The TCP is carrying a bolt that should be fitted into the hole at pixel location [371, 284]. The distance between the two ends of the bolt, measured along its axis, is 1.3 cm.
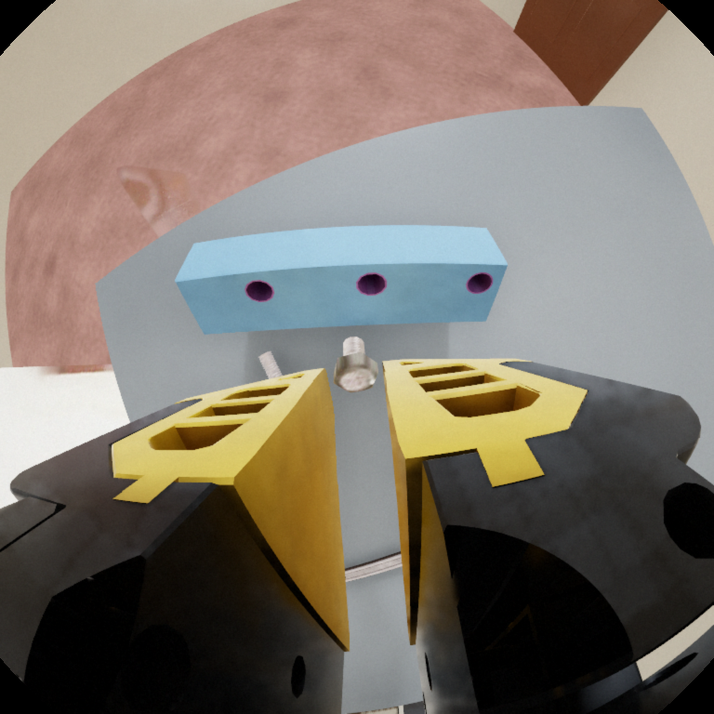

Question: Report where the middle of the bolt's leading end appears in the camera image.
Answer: (353, 344)
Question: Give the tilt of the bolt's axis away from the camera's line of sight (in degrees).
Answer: 42 deg
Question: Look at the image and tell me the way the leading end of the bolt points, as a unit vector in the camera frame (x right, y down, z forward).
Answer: [-0.05, -0.69, 0.72]
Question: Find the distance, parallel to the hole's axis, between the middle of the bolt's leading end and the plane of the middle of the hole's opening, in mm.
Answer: 5 mm
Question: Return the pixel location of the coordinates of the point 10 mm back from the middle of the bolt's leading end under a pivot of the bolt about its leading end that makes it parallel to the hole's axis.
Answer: (354, 375)
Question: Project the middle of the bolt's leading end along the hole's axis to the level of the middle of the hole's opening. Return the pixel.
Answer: (353, 332)
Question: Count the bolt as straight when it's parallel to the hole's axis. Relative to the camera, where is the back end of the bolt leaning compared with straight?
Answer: Toward the camera
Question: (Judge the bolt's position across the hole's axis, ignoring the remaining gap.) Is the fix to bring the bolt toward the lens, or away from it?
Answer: Toward the lens, 18 mm.
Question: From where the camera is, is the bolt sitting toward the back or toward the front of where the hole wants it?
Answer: back
